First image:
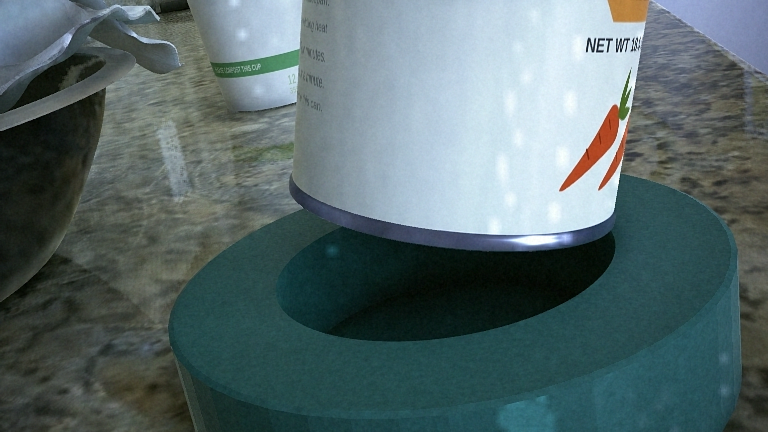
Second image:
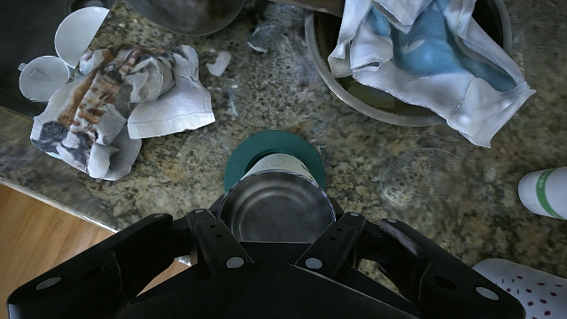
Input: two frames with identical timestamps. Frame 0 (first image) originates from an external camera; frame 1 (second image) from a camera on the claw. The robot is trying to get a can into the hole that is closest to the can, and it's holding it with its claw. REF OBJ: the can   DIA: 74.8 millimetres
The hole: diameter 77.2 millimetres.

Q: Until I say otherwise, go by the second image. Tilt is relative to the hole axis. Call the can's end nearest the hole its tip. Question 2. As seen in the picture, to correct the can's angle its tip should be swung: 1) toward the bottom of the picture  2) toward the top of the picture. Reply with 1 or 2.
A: 1
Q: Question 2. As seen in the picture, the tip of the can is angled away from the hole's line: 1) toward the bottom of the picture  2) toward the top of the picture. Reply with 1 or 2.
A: 2
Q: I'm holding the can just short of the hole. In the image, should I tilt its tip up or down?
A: Down
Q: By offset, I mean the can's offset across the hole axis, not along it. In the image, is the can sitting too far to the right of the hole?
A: Yes
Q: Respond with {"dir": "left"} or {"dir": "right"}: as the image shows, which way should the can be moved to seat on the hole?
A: {"dir": "left"}
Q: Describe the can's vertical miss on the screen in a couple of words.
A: Too far down
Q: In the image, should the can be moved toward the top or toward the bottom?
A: Top
